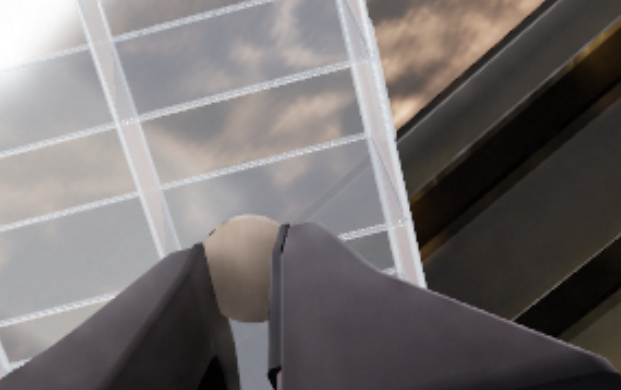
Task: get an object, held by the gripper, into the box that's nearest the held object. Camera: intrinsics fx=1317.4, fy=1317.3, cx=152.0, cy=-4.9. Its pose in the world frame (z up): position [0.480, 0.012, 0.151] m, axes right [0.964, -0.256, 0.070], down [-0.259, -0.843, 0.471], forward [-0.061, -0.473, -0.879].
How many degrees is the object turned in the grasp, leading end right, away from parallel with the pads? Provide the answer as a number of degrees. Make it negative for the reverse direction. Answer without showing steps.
-1.7
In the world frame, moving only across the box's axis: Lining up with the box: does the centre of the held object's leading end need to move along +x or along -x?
+x
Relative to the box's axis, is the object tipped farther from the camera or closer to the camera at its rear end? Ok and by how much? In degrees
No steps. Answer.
29.6 degrees closer
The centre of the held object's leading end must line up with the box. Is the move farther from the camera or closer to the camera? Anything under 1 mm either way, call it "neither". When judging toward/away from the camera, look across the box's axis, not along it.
closer
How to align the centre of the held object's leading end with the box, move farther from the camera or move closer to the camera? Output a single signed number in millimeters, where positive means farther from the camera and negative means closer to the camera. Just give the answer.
-4.8
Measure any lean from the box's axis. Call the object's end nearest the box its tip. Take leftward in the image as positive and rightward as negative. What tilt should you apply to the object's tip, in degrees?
4.1°
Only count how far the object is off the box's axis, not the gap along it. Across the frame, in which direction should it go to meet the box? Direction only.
right
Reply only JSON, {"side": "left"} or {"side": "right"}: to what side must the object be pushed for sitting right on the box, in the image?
{"side": "right"}
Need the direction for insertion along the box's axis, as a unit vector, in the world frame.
[0.00, 0.00, -1.00]
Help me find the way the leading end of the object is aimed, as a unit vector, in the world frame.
[0.05, -0.49, -0.87]
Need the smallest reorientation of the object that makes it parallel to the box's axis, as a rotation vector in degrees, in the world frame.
[30, 3, 0]
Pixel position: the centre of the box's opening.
(267, 173)
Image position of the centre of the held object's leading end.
(251, 264)
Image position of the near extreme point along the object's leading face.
(242, 213)
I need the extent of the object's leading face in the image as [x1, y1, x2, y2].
[200, 212, 303, 315]
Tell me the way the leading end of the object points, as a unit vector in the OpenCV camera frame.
[0.12, -0.01, 0.99]
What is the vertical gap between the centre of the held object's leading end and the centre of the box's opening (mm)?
9.9
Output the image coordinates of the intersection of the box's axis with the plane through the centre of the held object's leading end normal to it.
(279, 224)
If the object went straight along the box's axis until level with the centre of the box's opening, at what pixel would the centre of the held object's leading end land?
(240, 212)
